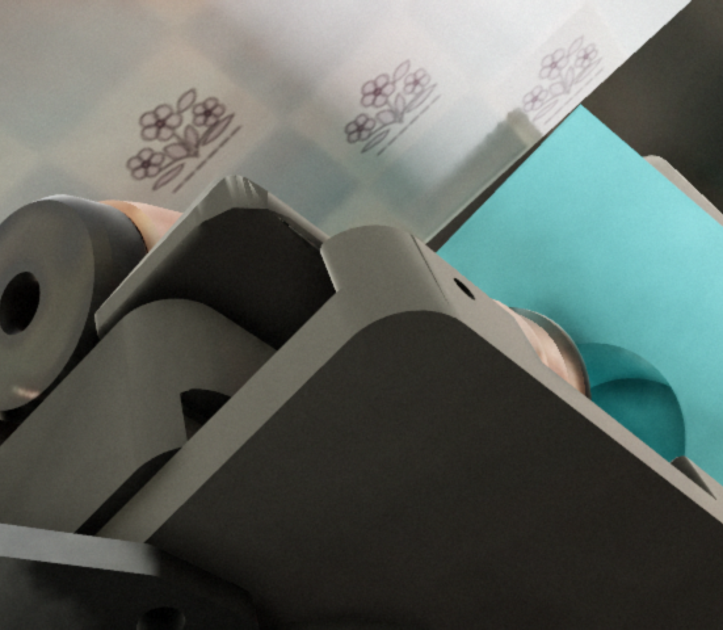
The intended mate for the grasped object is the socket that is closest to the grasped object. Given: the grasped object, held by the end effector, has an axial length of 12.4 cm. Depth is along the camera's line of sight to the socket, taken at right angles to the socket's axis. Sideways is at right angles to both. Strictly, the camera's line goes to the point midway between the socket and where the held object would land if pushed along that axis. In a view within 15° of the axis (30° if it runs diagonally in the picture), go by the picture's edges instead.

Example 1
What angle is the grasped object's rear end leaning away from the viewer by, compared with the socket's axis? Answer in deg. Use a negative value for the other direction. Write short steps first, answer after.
Leading end at [502, 411]
50 mm back along its center line: [363, 380]
If it were straight, that would be at [397, 351]
The difference has a component of 17.7 px away from the viewer
At about 4.43 px/mm, that's 17.7 / 4.43 = 4.0 mm
Its rear end leans asin(4.0 / 50) = 5° that way, so its leading end points toward the viewer
Answer: 5

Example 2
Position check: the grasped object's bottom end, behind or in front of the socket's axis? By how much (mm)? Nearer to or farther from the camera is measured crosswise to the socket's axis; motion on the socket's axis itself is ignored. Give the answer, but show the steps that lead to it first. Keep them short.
Leading end at [502, 411], socket at [579, 447]
Gap along the axis ≈ 7.4 mm
Pushed straight in, it lands at [514, 418]
Its miss has a component of 70.1 px away from the viewer
Scale that way ≈ 4.01 px/mm
Offset = 70.1 / 4.01 = 17.5 mm
Answer: 17.5 mm behind

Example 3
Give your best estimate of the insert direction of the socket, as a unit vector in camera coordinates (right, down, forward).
[0.40, 0.30, 0.87]

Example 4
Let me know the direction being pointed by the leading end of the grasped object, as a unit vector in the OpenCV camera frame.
[0.54, 0.19, 0.82]

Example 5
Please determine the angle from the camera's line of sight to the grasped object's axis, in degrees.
33

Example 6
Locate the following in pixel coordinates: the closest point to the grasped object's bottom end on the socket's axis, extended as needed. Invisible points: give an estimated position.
[567, 440]
